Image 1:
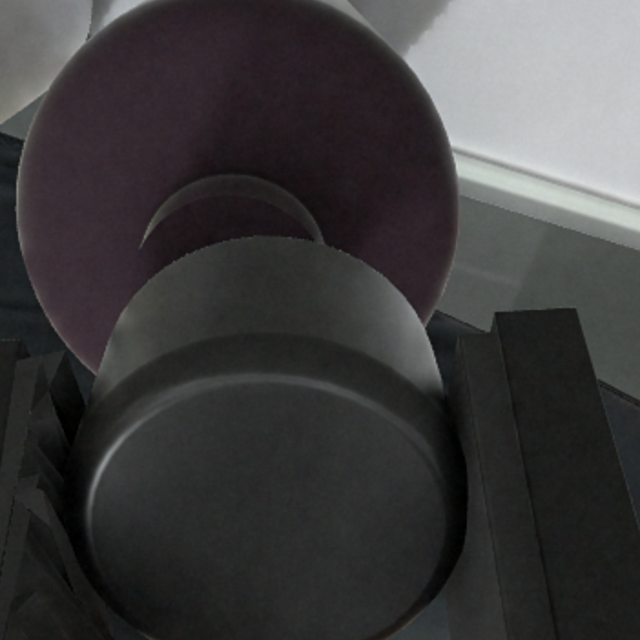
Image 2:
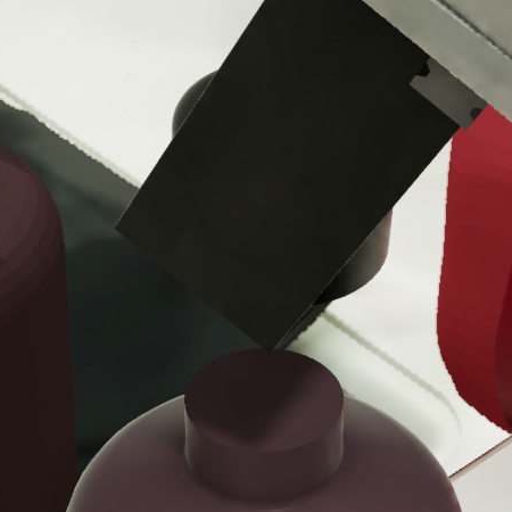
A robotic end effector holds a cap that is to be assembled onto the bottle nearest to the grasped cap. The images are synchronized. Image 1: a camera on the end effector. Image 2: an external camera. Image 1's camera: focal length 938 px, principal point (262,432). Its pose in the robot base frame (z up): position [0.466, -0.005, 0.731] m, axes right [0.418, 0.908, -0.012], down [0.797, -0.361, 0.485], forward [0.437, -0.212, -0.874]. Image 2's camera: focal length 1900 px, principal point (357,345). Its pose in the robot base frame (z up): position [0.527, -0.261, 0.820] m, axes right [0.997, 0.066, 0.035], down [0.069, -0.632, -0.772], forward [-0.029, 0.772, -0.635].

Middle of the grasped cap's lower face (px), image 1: (268,393)
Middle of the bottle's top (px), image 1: (230,296)
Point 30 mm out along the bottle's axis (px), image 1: (218,402)
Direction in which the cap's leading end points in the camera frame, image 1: [0.02, -0.53, 0.85]
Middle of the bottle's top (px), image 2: (264,397)
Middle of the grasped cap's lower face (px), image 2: (279,238)
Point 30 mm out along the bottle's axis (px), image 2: (265,249)
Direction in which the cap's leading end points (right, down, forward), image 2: [-0.08, 0.75, 0.65]
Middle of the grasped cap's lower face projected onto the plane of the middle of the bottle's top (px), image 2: (278,379)
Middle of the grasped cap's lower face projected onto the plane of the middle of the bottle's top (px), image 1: (270,293)
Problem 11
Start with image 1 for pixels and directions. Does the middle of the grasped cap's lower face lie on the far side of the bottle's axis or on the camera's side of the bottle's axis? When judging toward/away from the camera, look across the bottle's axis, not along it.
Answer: Camera's side
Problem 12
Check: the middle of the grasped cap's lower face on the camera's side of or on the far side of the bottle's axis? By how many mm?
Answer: Camera's side, 1 mm
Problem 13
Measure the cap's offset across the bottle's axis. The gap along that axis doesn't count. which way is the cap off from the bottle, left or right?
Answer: right
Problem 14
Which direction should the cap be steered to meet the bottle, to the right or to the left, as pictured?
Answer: It should be steered to the left.
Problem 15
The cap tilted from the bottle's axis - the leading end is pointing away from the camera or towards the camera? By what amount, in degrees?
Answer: Towards, 3°
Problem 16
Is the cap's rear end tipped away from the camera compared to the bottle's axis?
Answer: Yes
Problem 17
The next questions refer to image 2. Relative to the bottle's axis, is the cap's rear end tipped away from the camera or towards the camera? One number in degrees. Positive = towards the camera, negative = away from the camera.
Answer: +2
